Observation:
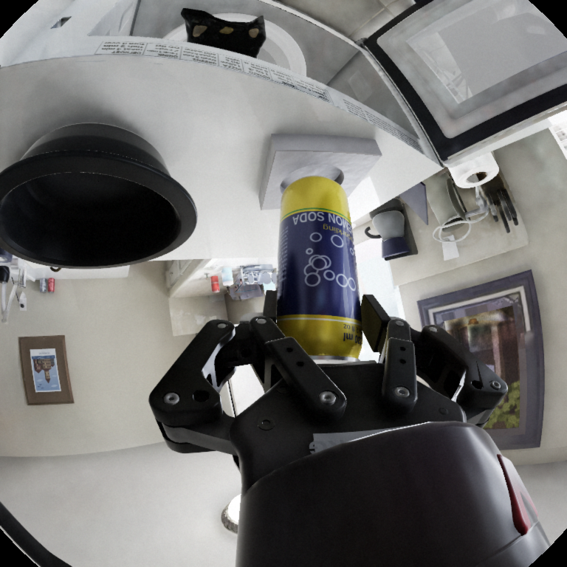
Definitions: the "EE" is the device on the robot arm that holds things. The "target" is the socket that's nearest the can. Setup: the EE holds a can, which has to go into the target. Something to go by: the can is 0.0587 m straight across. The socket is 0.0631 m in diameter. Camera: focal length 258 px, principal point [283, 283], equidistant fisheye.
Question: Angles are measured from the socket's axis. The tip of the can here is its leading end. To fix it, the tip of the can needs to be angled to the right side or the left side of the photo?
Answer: It needs to be angled to the left side.
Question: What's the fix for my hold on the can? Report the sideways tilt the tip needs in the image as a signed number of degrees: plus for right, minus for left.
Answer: -8°
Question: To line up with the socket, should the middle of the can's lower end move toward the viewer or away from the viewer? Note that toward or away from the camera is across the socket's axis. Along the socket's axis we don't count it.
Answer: Away
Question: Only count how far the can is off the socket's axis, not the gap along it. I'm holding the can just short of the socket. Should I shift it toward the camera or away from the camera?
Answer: I should shift it away from the camera.
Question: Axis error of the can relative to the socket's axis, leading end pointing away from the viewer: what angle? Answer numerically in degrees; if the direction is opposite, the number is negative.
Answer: 18
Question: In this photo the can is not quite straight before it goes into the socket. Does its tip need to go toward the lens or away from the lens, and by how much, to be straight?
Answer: Toward the lens, 18°
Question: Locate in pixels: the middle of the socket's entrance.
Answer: [312, 183]
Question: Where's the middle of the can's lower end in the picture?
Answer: [314, 196]
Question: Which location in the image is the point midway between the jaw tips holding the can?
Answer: [318, 303]
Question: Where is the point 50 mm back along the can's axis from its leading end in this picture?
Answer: [316, 241]
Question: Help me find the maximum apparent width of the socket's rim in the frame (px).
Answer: 66 px
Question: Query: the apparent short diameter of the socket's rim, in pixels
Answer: 33 px
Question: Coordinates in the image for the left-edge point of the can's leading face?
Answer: [286, 200]
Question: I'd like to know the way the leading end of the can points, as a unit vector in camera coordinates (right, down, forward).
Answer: [0.04, -0.90, 0.44]
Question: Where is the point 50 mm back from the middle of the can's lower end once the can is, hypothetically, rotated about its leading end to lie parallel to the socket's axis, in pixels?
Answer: [327, 247]
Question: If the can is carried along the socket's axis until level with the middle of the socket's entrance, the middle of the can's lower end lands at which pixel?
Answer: [309, 179]
